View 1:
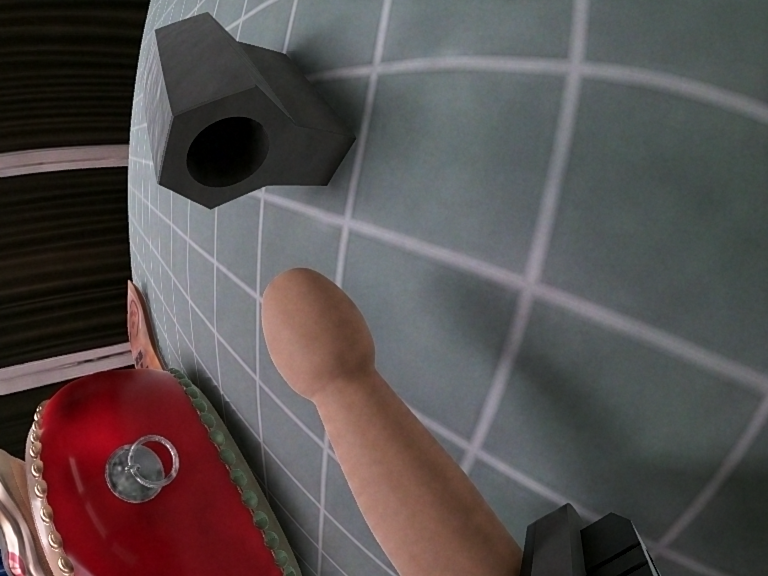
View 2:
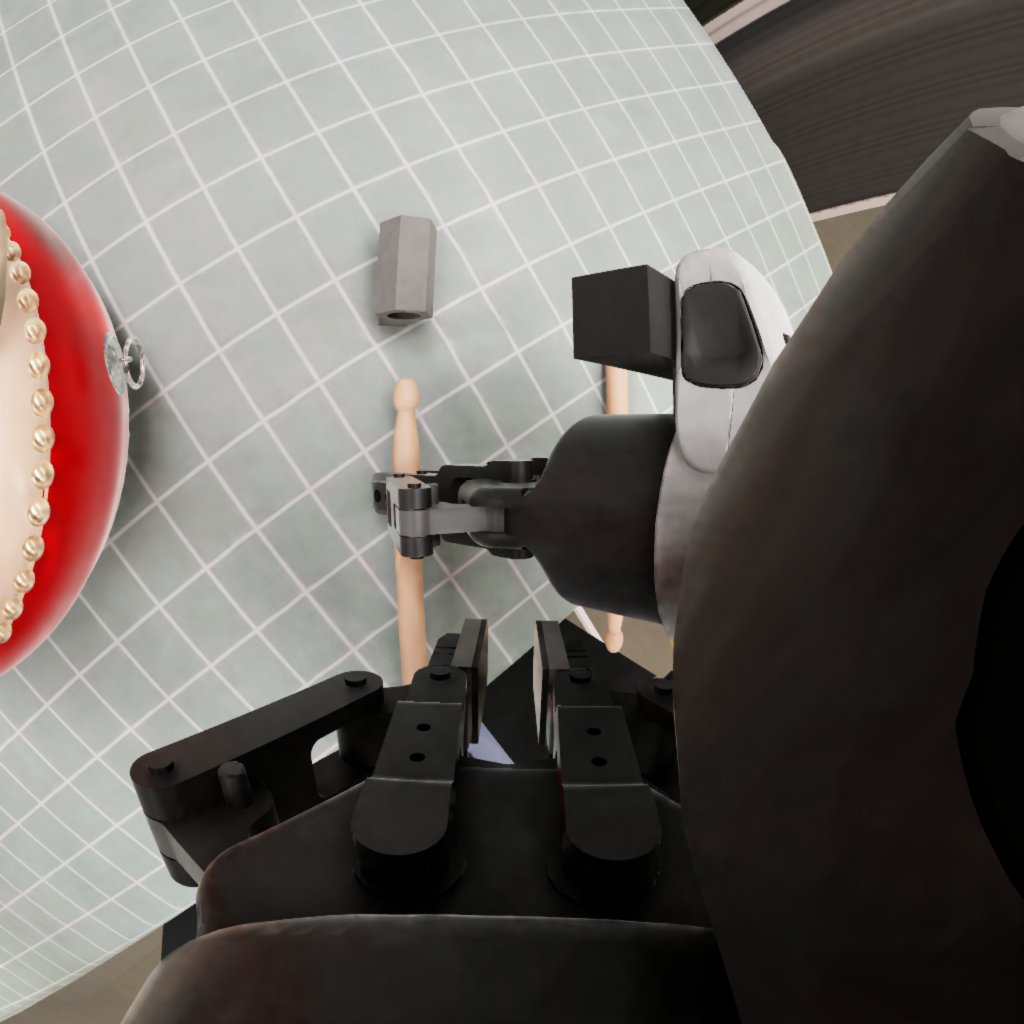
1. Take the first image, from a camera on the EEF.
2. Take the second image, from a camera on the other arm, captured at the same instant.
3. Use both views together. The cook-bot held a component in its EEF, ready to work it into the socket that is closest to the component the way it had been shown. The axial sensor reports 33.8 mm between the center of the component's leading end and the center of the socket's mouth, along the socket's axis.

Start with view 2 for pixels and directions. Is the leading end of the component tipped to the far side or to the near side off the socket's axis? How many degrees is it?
0°
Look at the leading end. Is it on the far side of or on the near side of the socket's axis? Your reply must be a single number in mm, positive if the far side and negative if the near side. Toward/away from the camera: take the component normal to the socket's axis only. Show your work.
View 2: leading end at [406, 377], socket at [404, 316]
View 1: leading end at [285, 278], socket at [228, 154]
Let g be the gap along the axis, d the offset away from view 2's camera, and s the offset to the right in view 2
s ≈ 2.2 mm
In view 2 it looks 32.8 mm out along the axis: 0.98 g + 0.21 d = 32.8
In view 1 it looks -0.3 mm across the axis (right is positive): 0.93 d + 0.38 s = -0.3
Solving: g = 33.7 mm, d = -1.2 mm
=> -1.2
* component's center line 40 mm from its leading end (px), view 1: [432, 523]
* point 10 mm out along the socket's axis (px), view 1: [242, 184]
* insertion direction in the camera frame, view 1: [-0.51, -0.79, 0.33]
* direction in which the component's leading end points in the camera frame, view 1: [-0.52, -0.78, 0.33]
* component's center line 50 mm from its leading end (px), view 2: [406, 471]
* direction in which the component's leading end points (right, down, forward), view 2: [0.01, -0.99, -0.17]
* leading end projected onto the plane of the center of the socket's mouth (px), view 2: [408, 315]
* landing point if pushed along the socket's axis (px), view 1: [223, 146]
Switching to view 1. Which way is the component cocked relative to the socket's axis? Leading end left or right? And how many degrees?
left, 1°
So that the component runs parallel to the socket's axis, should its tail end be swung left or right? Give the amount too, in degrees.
left, 1°
